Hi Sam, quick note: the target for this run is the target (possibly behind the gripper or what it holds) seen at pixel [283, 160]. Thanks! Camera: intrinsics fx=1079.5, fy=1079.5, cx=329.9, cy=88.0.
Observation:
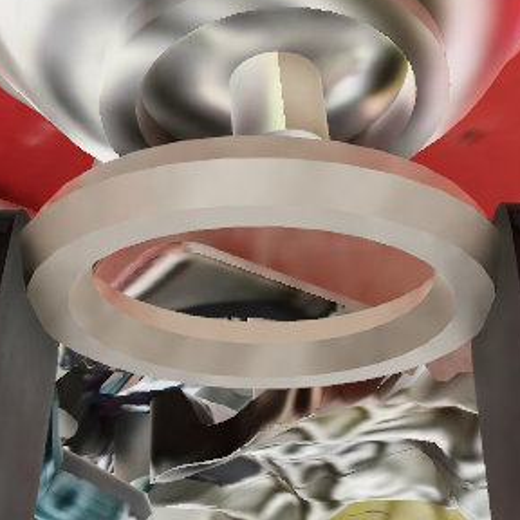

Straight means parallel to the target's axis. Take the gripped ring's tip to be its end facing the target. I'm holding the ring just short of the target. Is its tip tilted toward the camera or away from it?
Toward the camera.
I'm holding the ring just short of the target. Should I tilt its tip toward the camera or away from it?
Away from the camera.
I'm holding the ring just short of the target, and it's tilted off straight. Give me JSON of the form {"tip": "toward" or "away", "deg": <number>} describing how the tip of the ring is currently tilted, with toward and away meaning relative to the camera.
{"tip": "toward", "deg": 7}
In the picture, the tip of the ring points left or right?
right
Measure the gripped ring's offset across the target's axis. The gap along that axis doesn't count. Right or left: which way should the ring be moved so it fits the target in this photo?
right
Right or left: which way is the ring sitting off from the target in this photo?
left
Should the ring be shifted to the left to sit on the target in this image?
No
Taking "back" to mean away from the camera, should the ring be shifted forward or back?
forward
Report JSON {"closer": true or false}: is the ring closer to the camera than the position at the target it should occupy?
{"closer": false}
